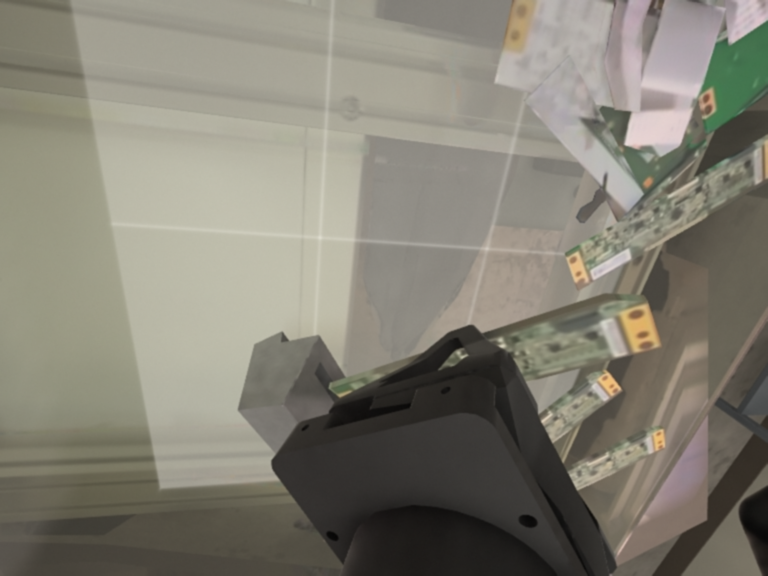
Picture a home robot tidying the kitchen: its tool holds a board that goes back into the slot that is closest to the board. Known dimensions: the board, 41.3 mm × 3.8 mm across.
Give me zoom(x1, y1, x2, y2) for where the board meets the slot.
zoom(180, 126, 630, 576)
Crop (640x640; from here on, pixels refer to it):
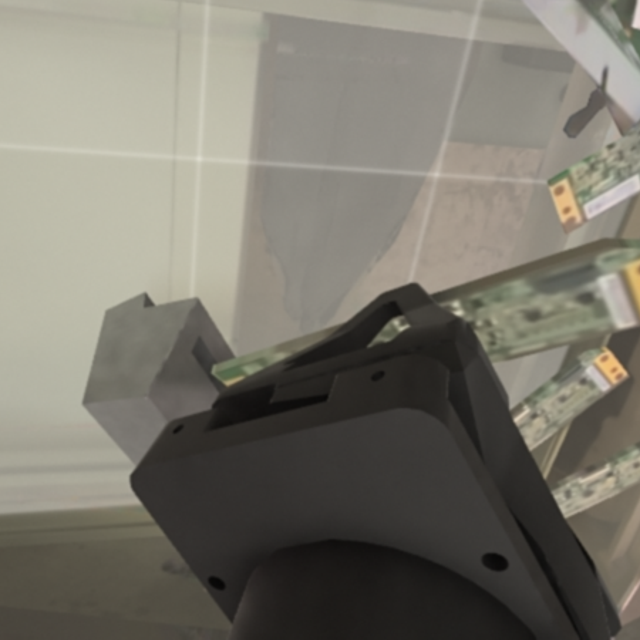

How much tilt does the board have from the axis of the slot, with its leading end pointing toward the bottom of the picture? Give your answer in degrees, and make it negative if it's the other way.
8

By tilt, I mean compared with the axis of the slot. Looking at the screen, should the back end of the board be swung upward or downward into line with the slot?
downward

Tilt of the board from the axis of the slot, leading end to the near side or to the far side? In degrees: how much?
far side, 7°

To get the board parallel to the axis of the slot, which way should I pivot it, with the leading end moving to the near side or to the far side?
near side

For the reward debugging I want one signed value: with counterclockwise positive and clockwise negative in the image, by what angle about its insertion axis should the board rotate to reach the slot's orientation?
-8°

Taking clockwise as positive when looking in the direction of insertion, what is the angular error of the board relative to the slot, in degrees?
-8°

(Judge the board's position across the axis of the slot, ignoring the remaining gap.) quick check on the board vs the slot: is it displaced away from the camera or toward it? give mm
away from the camera, 6.9 mm

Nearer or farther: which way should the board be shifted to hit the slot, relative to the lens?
Nearer

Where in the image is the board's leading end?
[243, 394]

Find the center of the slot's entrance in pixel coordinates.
[221, 382]

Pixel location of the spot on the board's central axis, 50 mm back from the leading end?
[345, 365]

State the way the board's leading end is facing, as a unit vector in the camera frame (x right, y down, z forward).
[-0.82, 0.37, 0.44]

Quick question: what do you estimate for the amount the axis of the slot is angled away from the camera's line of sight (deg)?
58°

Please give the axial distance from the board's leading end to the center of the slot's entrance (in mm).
6.0 mm

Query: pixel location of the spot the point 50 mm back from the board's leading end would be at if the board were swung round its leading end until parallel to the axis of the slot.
[354, 382]

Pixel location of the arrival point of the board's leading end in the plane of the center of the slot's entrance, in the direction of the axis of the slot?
[231, 396]
